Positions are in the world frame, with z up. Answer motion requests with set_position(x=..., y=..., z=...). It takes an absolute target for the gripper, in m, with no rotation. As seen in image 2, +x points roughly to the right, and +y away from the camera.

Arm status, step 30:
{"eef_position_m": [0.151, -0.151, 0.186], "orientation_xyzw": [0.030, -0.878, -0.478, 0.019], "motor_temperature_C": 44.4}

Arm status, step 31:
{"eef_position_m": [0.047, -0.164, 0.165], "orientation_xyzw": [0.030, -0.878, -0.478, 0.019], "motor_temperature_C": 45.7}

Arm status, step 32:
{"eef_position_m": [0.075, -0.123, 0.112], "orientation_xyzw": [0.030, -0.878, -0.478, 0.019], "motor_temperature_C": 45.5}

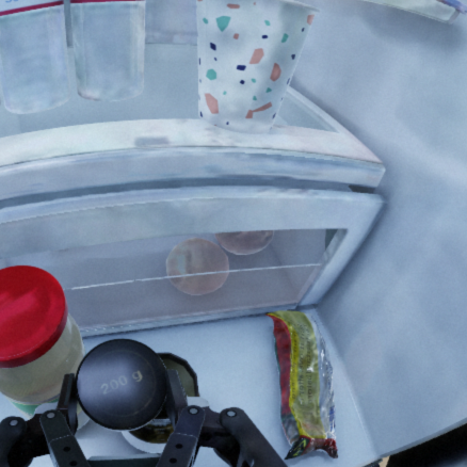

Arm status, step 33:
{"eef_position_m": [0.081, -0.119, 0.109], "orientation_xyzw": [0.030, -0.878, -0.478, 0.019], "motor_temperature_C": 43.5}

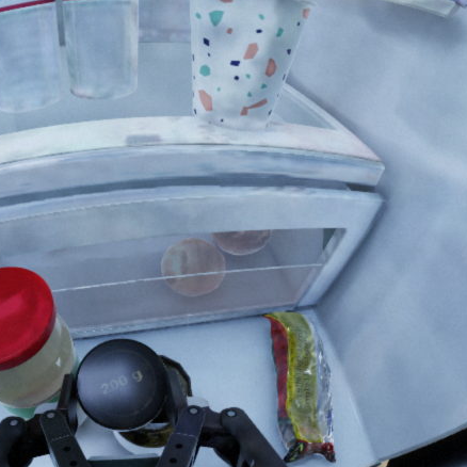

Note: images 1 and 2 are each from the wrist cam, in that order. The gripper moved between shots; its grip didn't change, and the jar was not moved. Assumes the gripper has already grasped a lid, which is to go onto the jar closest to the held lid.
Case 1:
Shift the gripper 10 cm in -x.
set_position(x=-0.019, y=-0.119, z=0.109)
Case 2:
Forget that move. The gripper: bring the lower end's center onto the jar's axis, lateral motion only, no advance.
set_position(x=0.103, y=-0.114, z=0.109)
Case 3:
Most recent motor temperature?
43.5 C
